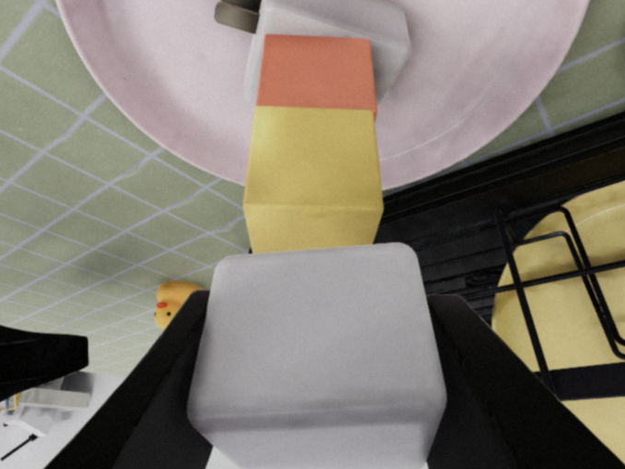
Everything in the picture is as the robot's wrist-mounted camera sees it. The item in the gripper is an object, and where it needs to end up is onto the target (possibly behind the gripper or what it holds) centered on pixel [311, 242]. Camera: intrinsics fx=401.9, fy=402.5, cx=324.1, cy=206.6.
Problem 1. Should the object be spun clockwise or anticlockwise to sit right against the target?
clockwise
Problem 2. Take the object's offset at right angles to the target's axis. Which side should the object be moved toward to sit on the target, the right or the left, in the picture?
left
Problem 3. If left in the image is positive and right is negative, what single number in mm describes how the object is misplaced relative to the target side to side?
-2.7 mm
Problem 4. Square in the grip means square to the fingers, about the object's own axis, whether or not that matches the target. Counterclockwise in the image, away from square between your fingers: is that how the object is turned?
Yes
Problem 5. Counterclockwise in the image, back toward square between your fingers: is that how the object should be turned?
No
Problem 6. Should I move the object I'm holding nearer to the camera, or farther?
I should move it farther.
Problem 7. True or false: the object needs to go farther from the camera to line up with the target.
True
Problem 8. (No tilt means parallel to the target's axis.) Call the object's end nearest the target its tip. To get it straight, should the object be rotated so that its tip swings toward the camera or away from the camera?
Toward the camera
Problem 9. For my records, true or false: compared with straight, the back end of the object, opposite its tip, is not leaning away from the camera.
True
